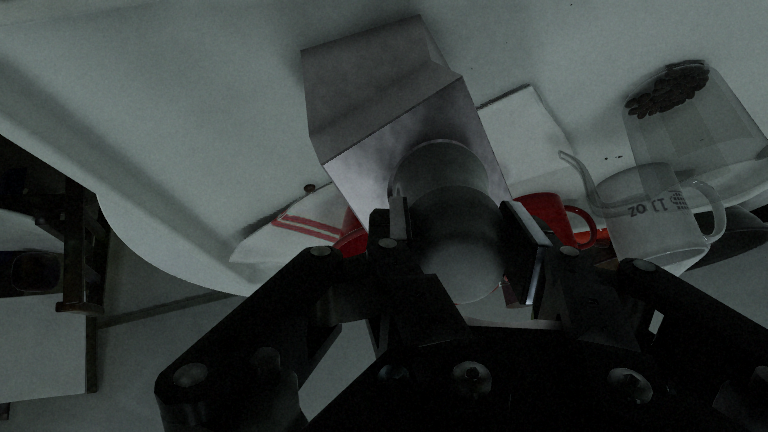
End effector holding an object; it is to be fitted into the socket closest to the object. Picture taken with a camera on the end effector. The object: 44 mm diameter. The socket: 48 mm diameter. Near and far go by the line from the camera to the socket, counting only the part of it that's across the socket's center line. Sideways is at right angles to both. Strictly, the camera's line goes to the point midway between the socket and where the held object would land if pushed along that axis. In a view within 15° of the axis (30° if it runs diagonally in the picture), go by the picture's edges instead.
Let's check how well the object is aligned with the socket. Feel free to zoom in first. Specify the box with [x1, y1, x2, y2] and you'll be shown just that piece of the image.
[350, 0, 680, 330]
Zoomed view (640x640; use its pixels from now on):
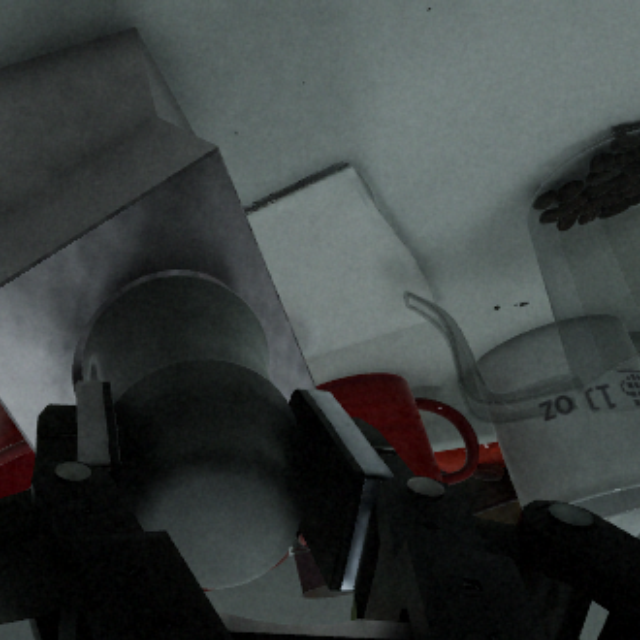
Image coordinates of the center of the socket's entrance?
(164, 361)
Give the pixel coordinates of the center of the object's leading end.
(174, 363)
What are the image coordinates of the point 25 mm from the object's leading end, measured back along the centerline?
(186, 409)
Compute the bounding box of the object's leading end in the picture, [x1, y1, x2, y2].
[82, 274, 266, 443]
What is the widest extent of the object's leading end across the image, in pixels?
186
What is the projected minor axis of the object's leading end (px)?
168
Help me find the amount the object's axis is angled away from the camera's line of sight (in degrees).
24
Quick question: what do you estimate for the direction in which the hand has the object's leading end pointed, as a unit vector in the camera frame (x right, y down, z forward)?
[0.01, -0.45, 0.89]
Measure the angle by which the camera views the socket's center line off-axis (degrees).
34
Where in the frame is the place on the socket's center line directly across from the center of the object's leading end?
(178, 377)
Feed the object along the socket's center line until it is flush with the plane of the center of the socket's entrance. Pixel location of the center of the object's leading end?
(160, 348)
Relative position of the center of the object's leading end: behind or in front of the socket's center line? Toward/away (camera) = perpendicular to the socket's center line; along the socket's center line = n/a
in front
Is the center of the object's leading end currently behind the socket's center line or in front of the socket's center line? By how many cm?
0.4 cm in front
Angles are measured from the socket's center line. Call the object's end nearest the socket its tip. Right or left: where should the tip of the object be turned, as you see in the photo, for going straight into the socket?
left
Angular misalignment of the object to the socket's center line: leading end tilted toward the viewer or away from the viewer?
away
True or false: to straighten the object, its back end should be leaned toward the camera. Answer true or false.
false
